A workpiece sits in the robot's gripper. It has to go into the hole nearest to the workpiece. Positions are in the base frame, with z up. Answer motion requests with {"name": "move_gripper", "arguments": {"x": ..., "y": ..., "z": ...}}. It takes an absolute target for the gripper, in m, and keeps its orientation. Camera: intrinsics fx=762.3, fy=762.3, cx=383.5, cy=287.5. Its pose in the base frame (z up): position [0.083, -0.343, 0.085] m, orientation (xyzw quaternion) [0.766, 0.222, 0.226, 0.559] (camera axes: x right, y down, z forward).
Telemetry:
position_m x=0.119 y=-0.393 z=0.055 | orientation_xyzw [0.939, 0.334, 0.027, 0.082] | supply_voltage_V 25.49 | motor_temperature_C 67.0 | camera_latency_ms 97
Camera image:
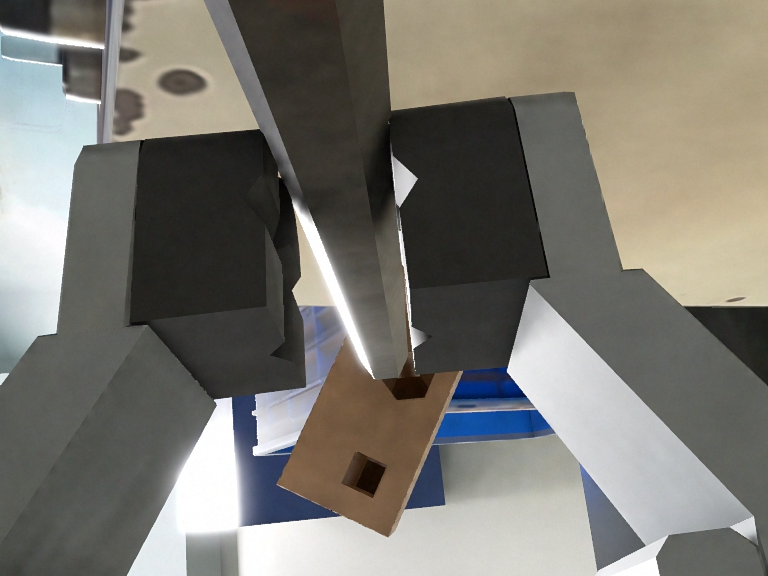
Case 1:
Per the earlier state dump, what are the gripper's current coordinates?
x=0.119 y=-0.393 z=0.055
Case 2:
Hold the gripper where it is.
{"name": "move_gripper", "arguments": {"x": 0.119, "y": -0.393, "z": 0.055}}
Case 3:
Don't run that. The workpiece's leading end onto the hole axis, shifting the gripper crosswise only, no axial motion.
{"name": "move_gripper", "arguments": {"x": 0.122, "y": -0.390, "z": 0.057}}
